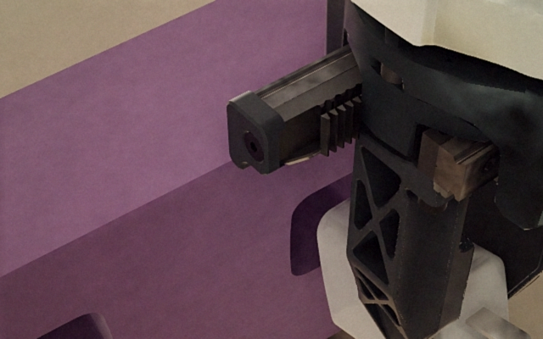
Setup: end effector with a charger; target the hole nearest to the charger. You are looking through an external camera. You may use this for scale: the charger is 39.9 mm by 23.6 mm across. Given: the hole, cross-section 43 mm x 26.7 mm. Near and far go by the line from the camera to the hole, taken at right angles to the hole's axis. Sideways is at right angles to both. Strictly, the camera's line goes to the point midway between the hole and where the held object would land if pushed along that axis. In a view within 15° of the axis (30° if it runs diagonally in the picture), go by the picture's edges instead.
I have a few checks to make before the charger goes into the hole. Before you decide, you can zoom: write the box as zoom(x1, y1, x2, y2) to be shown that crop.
zoom(250, 49, 540, 339)
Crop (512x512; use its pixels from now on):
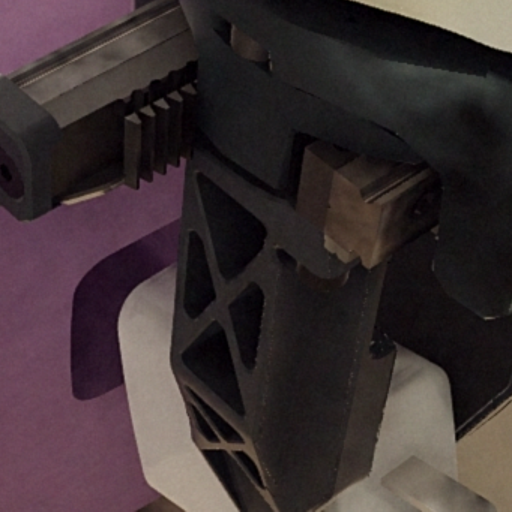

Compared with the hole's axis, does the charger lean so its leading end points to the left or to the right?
Left

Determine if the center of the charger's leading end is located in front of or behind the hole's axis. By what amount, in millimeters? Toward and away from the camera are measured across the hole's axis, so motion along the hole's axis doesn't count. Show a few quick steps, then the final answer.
Leading end at [185, 368], hole at [143, 309]
Gap along the axis ≈ 10.4 mm
Pushed straight in, it lands at [148, 318]
Its miss has a component of 10.6 px away from the viewer
Scale that way ≈ 2.62 px/mm
Offset = 10.6 / 2.62 = 4.0 mm
So: 4.0 mm behind

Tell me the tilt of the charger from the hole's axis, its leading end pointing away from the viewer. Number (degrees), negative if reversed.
+20
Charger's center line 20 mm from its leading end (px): [275, 424]
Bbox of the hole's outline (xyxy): [70, 210, 218, 399]
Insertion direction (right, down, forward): [-0.52, -0.71, 0.48]
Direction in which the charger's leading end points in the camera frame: [-0.60, -0.36, 0.72]
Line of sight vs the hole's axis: 66 degrees
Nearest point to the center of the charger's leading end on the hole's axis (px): [180, 359]
